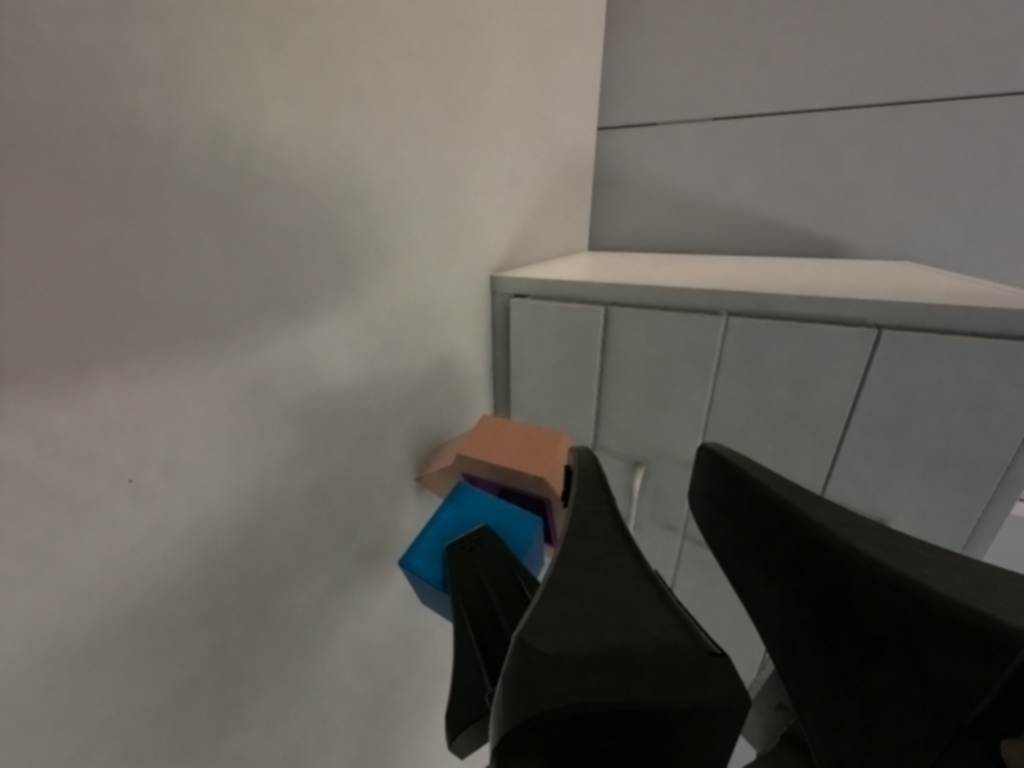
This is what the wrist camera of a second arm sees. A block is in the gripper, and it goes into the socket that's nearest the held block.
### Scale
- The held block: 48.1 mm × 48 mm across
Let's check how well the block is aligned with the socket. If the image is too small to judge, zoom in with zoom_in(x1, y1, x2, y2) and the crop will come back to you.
zoom_in(380, 350, 660, 630)
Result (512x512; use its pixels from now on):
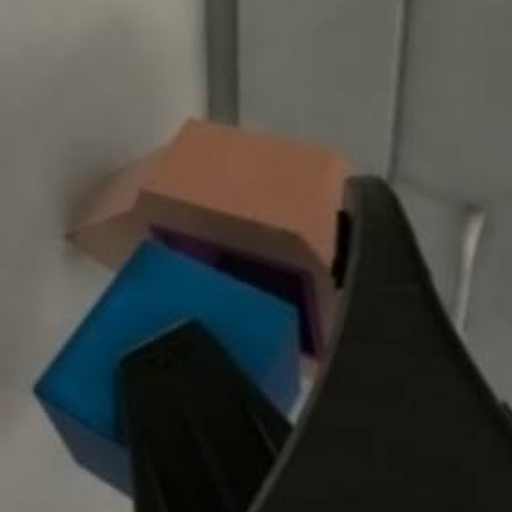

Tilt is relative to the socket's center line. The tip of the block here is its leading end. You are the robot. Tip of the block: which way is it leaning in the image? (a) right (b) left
a

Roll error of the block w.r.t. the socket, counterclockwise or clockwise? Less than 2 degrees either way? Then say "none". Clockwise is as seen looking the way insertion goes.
Clockwise

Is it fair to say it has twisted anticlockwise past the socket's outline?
No

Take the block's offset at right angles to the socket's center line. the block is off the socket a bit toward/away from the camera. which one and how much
toward, 26.2 mm

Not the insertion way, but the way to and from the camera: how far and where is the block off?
26.2 mm too close to the camera

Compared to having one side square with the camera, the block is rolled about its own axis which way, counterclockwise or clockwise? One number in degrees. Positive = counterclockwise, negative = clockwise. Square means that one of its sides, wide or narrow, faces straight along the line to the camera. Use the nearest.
+20

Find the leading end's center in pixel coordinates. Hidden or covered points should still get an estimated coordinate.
(225, 315)

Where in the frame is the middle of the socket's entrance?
(240, 296)

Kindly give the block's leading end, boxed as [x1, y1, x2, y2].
[143, 235, 303, 390]

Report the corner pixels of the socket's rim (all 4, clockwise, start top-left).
(160, 232), (301, 275), (316, 356), (190, 312)

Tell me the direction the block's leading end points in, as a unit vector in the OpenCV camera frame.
[0.49, -0.61, 0.62]

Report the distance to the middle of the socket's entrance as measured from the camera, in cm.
25.5 cm

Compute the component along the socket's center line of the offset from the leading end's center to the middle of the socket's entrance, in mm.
19.3

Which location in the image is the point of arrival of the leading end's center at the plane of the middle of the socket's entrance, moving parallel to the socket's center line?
(252, 260)
